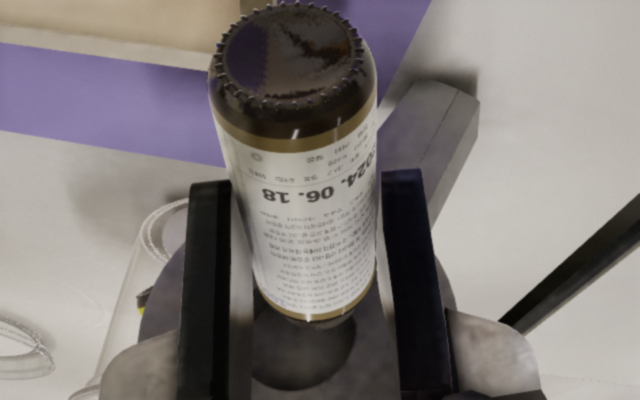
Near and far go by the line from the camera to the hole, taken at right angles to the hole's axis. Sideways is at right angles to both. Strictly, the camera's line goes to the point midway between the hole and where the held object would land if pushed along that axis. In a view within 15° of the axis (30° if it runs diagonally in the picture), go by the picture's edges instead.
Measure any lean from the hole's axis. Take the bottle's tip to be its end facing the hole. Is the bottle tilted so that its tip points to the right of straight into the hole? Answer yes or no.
no

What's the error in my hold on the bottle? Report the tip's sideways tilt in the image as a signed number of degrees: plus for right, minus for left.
-6°

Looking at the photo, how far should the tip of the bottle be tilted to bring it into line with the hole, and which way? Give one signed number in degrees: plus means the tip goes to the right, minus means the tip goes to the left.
6°

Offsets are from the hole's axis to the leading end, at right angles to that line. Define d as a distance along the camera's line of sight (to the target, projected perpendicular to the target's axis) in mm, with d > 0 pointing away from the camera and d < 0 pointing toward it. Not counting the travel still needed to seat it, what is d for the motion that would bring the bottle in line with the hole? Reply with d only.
-1.4

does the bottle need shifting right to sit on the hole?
no

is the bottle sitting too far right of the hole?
yes

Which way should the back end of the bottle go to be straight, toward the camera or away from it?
Toward the camera, by 3°.

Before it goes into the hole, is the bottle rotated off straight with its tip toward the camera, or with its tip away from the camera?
It's rotated with its tip toward the camera.
